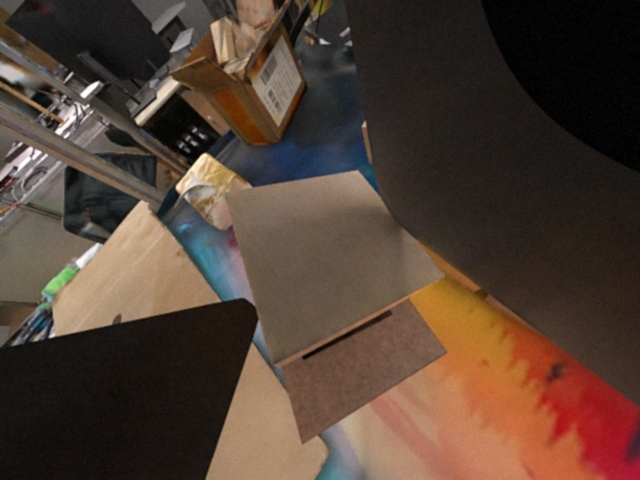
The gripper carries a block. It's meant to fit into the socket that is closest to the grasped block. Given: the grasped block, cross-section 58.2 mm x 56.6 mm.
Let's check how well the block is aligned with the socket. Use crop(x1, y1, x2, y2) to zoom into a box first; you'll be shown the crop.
crop(140, 180, 430, 470)
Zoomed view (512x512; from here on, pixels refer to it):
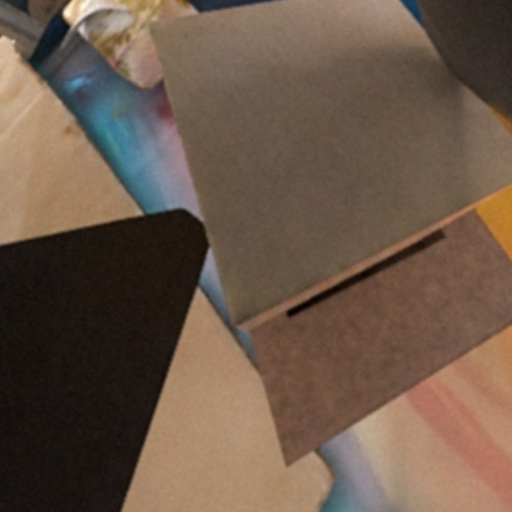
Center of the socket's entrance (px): (334, 196)
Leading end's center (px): (300, 197)
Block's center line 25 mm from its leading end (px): (310, 166)
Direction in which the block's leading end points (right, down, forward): [-0.16, 0.56, 0.81]
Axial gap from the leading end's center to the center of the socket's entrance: 0.010 m
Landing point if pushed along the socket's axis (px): (300, 207)
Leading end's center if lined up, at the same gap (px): (336, 186)

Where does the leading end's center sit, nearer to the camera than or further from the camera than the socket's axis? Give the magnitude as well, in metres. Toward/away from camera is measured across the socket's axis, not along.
0.005 m nearer

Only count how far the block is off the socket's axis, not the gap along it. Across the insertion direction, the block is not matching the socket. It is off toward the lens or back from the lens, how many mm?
Toward the lens, 5 mm.

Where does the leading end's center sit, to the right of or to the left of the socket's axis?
Left

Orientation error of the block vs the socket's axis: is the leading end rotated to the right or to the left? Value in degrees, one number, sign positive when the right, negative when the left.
-8

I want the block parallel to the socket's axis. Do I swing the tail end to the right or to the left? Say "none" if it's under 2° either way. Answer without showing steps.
Left

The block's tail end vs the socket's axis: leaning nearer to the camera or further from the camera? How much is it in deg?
1° nearer
